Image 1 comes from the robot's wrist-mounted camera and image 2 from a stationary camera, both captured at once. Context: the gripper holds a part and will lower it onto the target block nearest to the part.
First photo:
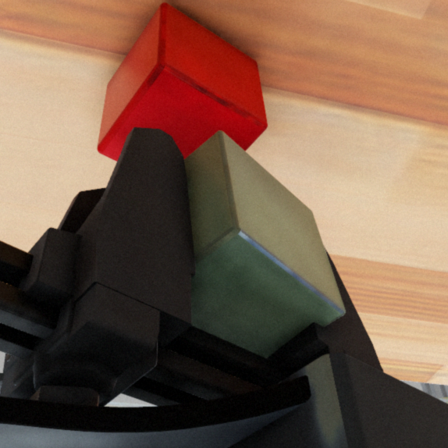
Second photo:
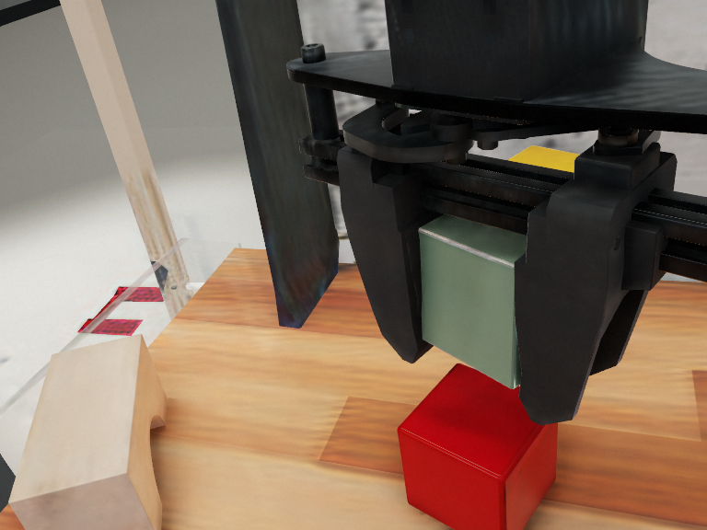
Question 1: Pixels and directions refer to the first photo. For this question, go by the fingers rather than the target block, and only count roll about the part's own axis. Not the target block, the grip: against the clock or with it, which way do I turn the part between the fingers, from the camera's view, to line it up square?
against
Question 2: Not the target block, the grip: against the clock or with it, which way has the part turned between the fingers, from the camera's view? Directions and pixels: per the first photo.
with
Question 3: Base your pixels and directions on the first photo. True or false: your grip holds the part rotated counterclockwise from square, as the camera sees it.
False
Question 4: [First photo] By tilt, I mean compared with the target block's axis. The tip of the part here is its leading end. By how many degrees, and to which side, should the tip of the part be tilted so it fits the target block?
3° to the right
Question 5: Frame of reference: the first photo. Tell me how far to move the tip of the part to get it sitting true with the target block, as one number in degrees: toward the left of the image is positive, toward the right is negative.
-3°
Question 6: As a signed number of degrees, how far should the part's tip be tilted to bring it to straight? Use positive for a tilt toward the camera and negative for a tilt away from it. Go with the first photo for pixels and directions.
+5°
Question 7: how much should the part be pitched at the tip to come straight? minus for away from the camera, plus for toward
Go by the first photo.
+5°
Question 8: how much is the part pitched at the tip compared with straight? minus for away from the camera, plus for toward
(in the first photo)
-5°
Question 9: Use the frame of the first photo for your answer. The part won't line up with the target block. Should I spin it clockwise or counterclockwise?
Spin it 12° counterclockwise.
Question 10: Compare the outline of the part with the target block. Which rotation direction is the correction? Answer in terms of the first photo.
Counterclockwise
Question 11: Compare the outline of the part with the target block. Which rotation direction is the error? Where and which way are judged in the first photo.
Clockwise
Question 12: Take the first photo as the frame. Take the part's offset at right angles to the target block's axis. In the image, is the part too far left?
No
